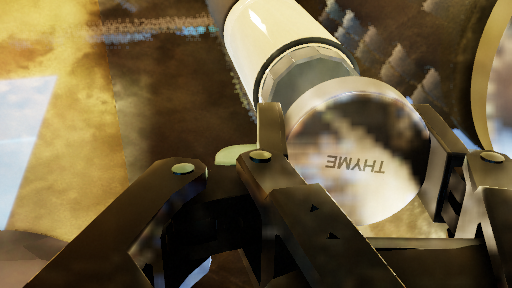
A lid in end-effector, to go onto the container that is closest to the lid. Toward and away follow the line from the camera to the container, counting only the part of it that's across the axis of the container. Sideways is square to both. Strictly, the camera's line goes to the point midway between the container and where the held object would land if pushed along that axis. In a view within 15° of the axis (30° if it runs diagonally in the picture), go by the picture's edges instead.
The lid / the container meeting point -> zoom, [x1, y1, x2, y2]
[180, 0, 460, 280]
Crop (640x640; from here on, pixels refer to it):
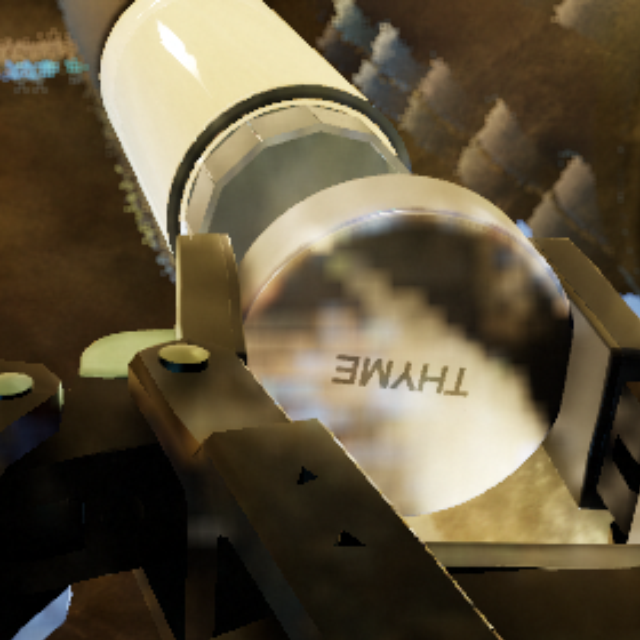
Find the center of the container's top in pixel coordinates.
(309, 234)
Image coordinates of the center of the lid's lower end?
(382, 330)
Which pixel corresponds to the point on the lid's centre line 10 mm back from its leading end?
(398, 364)
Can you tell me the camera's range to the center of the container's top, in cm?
19.6 cm
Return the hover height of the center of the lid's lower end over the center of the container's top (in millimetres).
38
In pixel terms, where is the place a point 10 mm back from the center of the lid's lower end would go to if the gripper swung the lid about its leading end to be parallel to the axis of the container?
(410, 369)
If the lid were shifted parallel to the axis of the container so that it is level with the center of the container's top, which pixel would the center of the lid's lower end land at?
(299, 215)
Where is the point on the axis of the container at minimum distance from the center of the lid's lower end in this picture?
(394, 352)
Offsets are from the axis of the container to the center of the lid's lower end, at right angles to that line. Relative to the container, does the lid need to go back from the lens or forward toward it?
Back from the lens, 4 mm.
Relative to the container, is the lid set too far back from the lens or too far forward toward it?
Too far forward toward the lens, 4 mm.
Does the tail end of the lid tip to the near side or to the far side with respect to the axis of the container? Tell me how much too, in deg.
9° to the near side
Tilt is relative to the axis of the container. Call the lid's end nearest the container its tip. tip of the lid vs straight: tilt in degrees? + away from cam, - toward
+9°
